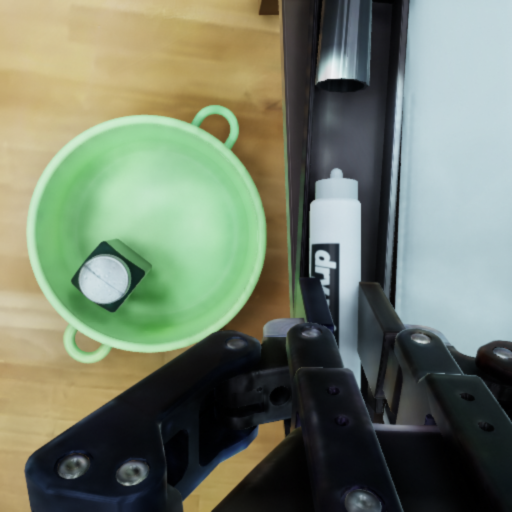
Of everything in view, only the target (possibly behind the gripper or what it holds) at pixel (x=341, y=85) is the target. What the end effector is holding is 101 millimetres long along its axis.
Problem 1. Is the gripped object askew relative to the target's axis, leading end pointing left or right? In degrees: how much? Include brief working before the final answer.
Leading end at (336, 168)
50 mm back along its center line: (335, 312)
If it were straight, that would be at (327, 309)
The difference has a component of 7.9 px right
At about 2.9 px/mm, that's 7.9 / 2.9 = 2.7 mm
Its tail end leans asin(2.7 / 50) = 3° that way, so its leading end points left
Answer: Left, 3°

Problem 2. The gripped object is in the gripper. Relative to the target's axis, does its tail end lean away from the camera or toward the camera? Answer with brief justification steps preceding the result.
If it were straight, the gripped object would be seen about 84° from end-on
It's seen about 77° from end-on
Its tail end leans 84 - 77 = 7° toward the camera, so its leading end points away from the camera
Answer: Toward

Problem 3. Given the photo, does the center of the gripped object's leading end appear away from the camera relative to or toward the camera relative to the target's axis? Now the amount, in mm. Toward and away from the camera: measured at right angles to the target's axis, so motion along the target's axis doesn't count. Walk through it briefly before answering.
Leading end at (336, 168), target at (341, 85)
Gap along the axis ≈ 29.0 mm
Pushed straight in, it lands at (341, 83)
Its miss has a component of 2.4 px toward the camera
Scale that way ≈ 0.79 px/mm
Offset = 2.4 / 0.79 = 3.0 mm
Answer: Toward, 3.0 mm

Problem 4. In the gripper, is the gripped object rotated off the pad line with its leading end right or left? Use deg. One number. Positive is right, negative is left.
-1

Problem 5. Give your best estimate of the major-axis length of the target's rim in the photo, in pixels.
46 px

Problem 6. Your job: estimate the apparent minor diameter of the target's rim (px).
12 px

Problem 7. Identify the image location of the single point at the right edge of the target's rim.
(364, 85)

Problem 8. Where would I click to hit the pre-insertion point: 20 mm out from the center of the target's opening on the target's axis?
(338, 143)

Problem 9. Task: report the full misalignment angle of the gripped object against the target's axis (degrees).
8°

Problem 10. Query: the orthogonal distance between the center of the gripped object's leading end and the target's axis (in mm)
3.1 mm
